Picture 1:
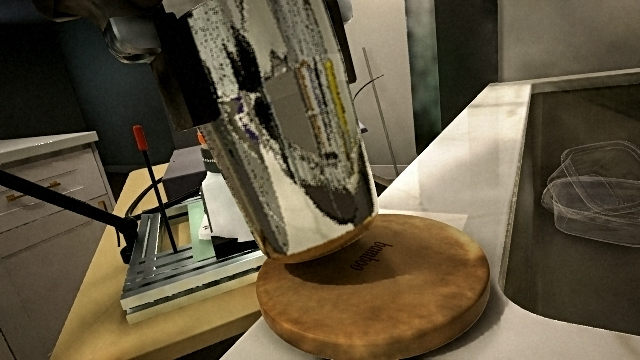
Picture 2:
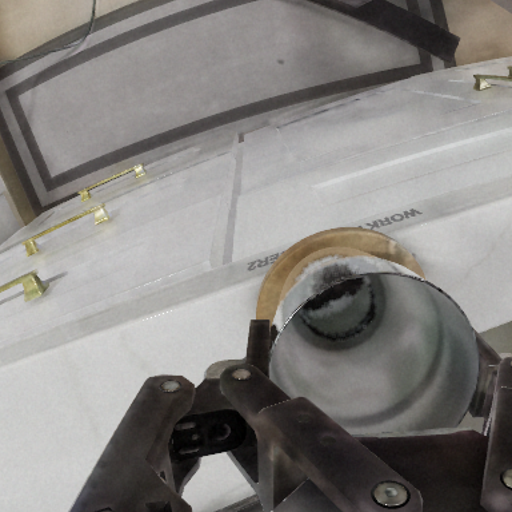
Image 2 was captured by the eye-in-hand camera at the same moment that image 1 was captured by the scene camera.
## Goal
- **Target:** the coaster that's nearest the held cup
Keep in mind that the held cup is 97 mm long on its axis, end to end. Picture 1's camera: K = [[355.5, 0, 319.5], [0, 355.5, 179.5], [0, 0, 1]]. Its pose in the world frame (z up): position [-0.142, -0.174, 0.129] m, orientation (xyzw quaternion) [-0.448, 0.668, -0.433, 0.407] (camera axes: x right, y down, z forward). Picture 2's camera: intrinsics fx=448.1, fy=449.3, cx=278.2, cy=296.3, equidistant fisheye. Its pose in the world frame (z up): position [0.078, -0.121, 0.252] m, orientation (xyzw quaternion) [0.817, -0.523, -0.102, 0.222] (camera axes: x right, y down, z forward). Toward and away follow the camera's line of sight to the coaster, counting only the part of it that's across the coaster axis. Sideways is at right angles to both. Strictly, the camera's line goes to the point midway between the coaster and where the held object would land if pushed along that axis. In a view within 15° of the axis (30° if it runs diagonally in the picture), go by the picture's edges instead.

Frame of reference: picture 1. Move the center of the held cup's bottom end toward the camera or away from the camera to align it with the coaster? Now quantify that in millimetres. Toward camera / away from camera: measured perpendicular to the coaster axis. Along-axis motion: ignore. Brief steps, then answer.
Picture 1: leading end at [325, 239], coaster at [366, 258]
Picture 2: leading end at [335, 299], coaster at [346, 317]
Let g be the gap along the axis, d the offset away from picture 1's camera, and s the offset to the right in picture 1
s ≈ -16.7 mm
In picture 1 it looks 9.9 mm out along the axis: 0.86 g + 0.51 d + 0.03 s = 9.9
In picture 2 it looks -1.8 mm across the axis (right is positive): 0.89 d + 0.45 s = -1.8
Solving: g = 8.3 mm, d = 6.4 mm
Final answer: toward, 6.4 mm

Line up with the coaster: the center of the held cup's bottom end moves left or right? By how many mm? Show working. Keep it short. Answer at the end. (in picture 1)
Leading end at [325, 239], coaster at [366, 258]
Gap along the axis ≈ 8.3 mm
Pushed straight on, it lands at [327, 256]
Its miss has a component of 37.4 px left
Scale that way ≈ 2.24 px/mm
Offset = 37.4 / 2.24 = 16.7 mm
Final answer: right, 16.7 mm

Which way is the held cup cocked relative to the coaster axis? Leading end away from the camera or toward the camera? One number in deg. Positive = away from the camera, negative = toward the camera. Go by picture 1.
-9

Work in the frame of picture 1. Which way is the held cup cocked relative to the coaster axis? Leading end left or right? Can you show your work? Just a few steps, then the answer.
Leading end at [325, 239]
50 mm back along its center line: [284, 135]
If it were straight, that would be at [306, 130]
The difference has a component of 24.6 px left
At about 2.38 px/mm, that's 24.6 / 2.38 = 10.3 mm
Its tail end leans asin(10.3 / 50) = 12° that way, so its leading end points right
Final answer: right
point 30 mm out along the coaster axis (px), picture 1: [357, 194]
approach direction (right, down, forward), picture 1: [0.16, 0.94, 0.29]
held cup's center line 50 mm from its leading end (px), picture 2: [352, 329]
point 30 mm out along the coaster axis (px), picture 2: [357, 349]
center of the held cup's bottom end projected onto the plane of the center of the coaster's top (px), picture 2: [332, 291]

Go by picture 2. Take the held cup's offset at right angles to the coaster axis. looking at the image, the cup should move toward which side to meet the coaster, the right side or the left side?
the right side
